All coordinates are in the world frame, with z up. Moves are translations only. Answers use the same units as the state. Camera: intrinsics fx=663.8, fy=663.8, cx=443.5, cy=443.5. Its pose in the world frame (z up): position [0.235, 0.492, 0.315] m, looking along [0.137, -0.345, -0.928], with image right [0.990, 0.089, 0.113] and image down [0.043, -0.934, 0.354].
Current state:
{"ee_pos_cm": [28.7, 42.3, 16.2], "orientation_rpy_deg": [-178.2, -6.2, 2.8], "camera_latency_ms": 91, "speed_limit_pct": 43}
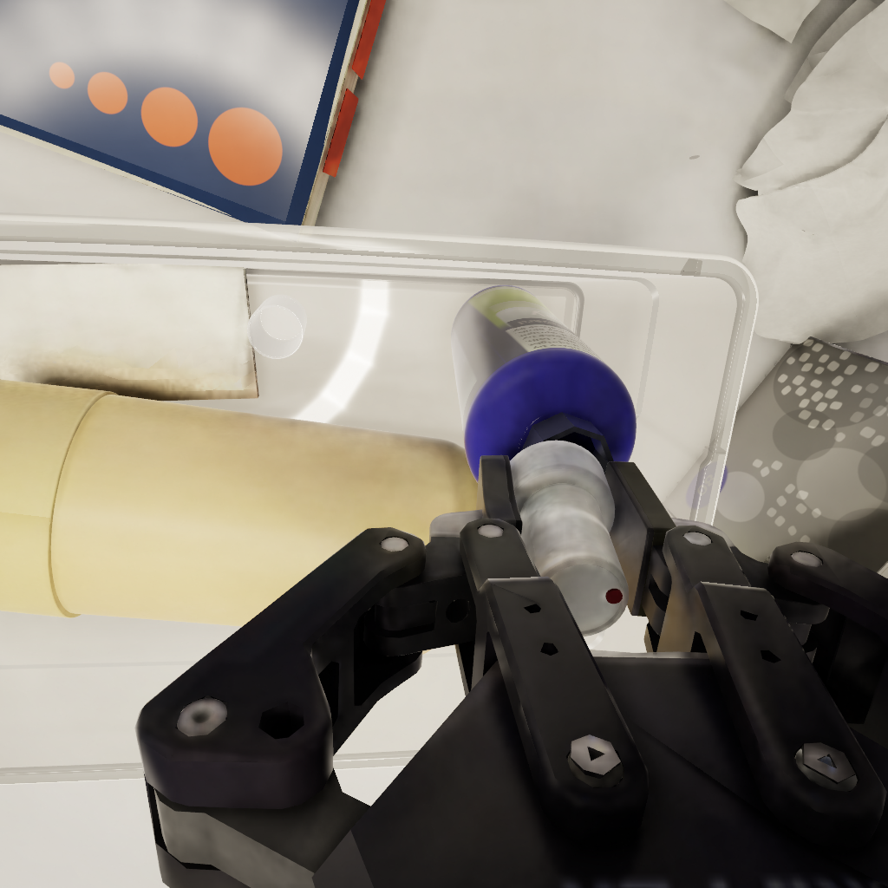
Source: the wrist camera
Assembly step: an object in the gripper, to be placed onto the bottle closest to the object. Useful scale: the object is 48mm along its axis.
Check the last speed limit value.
43%
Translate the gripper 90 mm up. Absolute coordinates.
[28.7, 42.3, 25.2]
